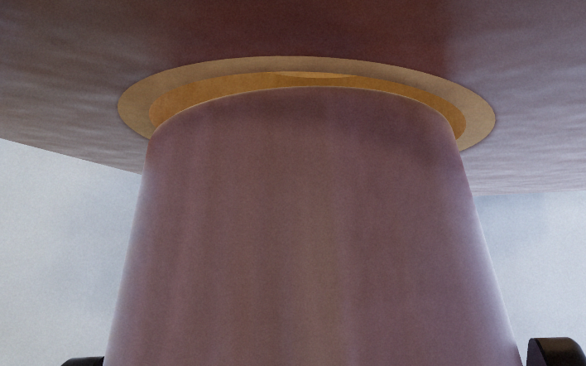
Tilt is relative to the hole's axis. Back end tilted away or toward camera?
toward
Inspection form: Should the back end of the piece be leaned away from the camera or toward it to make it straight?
The back end should be leaned 2° away from the camera.
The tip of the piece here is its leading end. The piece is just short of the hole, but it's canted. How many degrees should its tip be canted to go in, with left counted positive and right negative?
-4°
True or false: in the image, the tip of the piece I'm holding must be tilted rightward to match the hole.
True
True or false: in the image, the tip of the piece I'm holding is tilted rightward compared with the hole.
False
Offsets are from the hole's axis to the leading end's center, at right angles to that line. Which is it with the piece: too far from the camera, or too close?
Too close to the camera, 5.6 mm.
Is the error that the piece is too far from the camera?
No
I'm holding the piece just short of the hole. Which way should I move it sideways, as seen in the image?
Right.
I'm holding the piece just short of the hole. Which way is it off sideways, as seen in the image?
Left.
